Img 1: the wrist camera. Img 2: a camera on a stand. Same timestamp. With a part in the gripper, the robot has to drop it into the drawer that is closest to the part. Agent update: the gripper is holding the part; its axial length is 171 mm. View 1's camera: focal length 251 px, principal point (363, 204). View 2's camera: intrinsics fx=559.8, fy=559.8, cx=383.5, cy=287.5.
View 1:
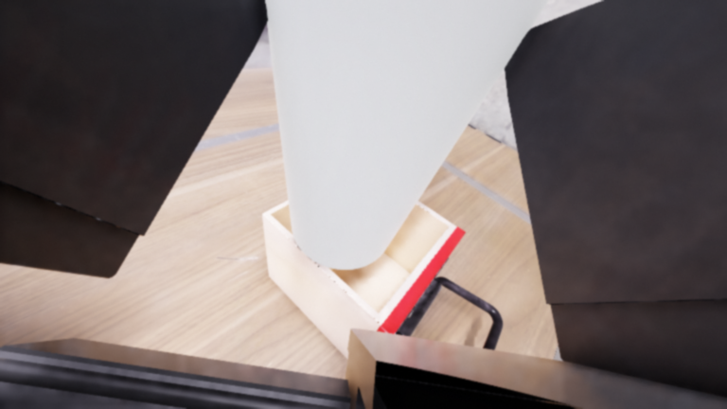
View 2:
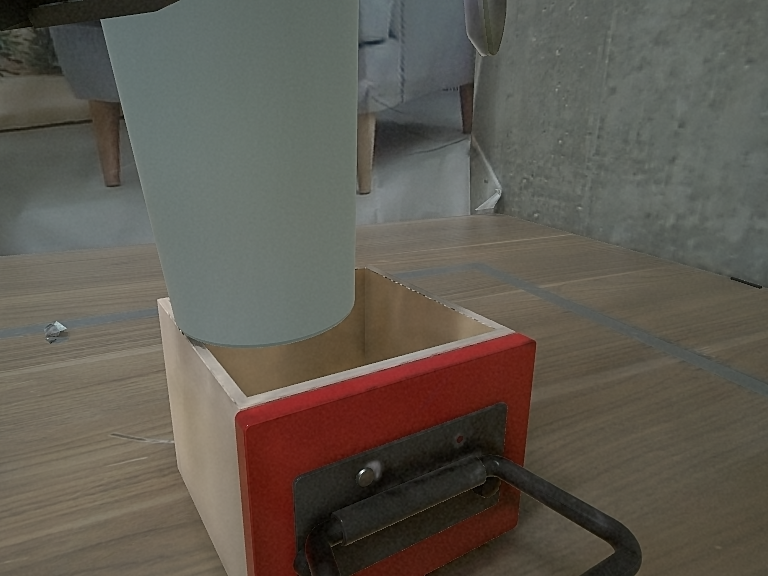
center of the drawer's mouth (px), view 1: (366, 220)
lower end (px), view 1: (342, 225)
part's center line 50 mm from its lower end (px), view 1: (354, 176)
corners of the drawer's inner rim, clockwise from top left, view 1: (269, 213), (359, 165), (449, 226), (378, 314)
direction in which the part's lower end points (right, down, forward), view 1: [-0.20, 0.63, 0.75]
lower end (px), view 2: (267, 307)
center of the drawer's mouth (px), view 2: (322, 314)
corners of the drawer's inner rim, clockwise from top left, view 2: (167, 299), (365, 267), (498, 331), (246, 399)
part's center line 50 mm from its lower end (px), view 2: (254, 187)
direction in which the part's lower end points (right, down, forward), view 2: [0.02, 0.92, 0.39]
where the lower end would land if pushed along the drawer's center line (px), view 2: (267, 319)
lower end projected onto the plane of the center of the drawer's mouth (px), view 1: (341, 229)
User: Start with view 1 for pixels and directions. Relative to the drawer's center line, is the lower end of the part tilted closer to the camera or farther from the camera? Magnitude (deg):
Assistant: farther, 5.1°
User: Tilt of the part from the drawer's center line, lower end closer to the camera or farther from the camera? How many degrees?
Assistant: farther, 5.1°
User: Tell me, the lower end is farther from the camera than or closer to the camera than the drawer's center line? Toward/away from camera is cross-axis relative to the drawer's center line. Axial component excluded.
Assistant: closer
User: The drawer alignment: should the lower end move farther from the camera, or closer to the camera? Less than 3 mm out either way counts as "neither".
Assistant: farther
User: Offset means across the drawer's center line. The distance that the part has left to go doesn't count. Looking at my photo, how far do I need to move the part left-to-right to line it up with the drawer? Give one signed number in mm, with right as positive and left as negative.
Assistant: +17 mm
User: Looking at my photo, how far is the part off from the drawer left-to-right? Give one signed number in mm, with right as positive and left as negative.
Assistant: -17 mm
